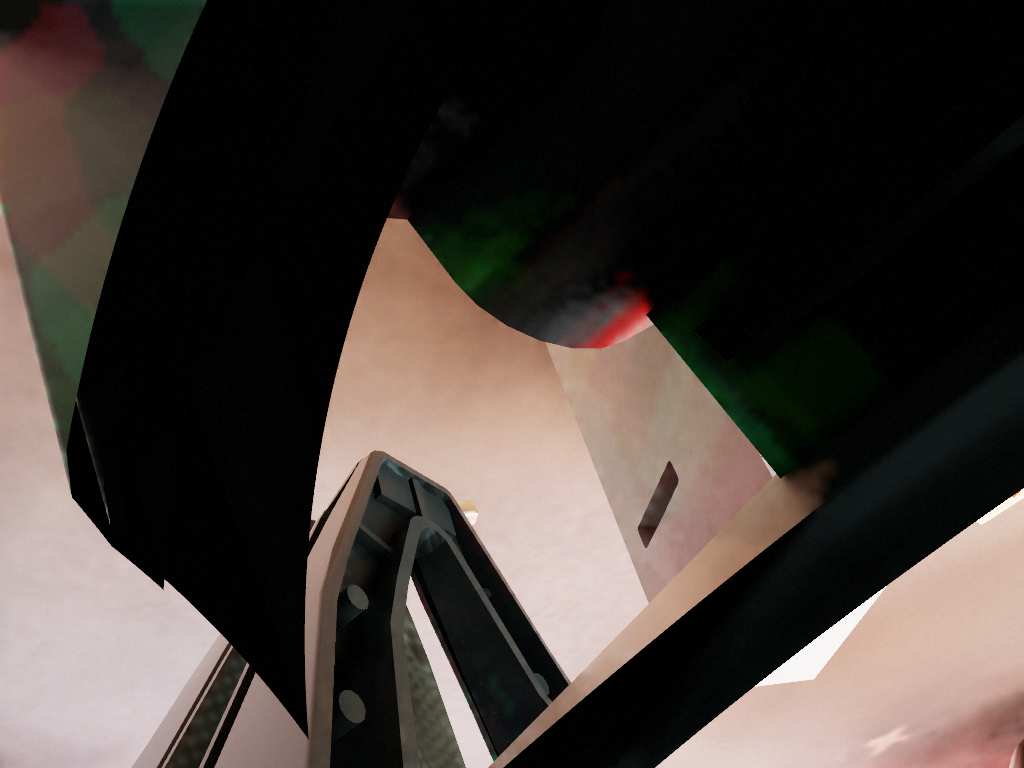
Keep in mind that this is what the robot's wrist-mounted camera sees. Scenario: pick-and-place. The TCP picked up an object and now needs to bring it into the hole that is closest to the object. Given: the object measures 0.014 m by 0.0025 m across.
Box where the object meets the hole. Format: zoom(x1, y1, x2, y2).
zoom(410, 330, 770, 690)
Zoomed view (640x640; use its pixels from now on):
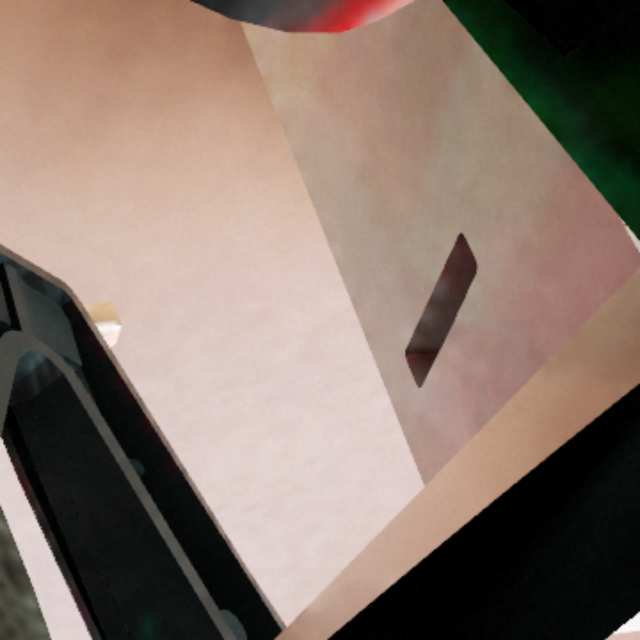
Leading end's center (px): [116, 323]
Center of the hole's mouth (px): [440, 313]
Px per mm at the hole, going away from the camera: 5.6
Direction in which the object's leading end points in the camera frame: [0.93, -0.06, 0.37]

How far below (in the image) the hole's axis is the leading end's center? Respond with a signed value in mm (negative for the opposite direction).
-1

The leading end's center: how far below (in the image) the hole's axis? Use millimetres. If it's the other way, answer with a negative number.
-1

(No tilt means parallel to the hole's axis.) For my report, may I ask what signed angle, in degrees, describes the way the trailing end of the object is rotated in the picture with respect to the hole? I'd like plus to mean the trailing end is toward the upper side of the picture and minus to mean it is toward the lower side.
-3.5°

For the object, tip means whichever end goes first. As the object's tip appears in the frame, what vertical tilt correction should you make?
Tip tilted down

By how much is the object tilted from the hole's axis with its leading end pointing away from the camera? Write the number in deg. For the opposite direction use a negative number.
3.2

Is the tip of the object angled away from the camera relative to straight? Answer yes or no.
yes

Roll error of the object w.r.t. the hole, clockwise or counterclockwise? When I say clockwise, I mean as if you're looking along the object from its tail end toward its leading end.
Clockwise

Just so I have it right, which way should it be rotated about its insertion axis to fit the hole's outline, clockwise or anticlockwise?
Anticlockwise

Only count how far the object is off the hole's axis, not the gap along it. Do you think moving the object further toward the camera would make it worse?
Yes
